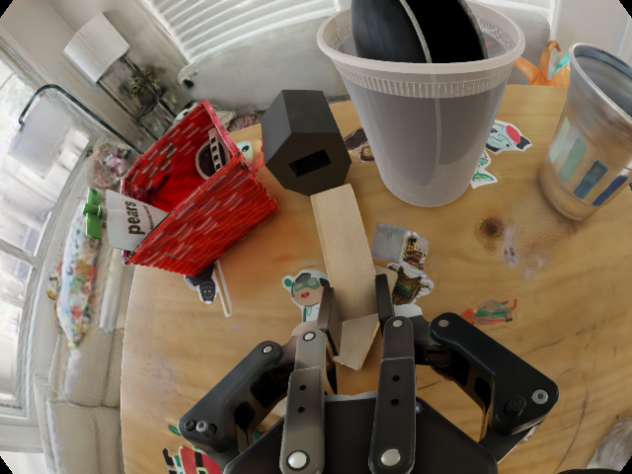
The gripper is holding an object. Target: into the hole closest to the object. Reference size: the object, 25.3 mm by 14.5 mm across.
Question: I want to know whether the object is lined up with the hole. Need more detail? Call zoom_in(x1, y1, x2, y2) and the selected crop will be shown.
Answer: zoom_in(210, 90, 450, 330)
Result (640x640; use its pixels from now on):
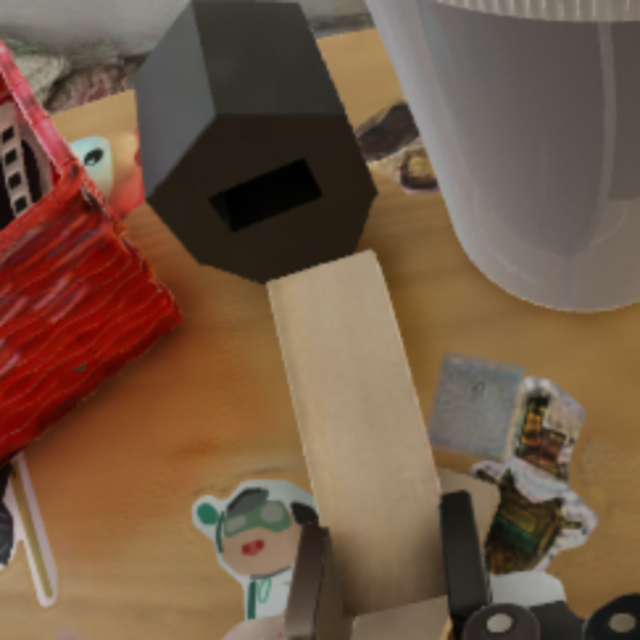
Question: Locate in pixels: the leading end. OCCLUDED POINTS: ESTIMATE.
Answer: (325, 276)
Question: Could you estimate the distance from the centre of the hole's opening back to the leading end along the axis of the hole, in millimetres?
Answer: 32
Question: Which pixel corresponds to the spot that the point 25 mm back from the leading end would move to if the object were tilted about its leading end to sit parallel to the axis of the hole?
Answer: (351, 367)
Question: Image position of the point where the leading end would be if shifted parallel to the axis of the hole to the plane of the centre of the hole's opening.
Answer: (298, 182)
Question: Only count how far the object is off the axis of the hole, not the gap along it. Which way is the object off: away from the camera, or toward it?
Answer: toward
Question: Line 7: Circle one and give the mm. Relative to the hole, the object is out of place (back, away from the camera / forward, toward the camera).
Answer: Forward, toward the camera, 2 mm
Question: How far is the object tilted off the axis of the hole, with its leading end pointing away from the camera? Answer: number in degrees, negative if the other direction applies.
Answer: -12
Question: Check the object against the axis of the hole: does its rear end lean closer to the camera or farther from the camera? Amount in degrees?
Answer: 12° farther
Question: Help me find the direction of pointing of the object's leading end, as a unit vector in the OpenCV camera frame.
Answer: [-0.20, -0.94, 0.28]
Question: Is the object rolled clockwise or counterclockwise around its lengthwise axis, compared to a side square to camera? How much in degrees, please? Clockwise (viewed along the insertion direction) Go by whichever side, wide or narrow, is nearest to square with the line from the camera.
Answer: 7° counterclockwise
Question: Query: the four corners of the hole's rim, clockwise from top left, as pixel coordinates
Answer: (206, 198), (303, 157), (323, 196), (232, 233)
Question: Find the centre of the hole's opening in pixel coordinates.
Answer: (266, 196)
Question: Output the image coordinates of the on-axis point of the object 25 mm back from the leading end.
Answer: (351, 376)
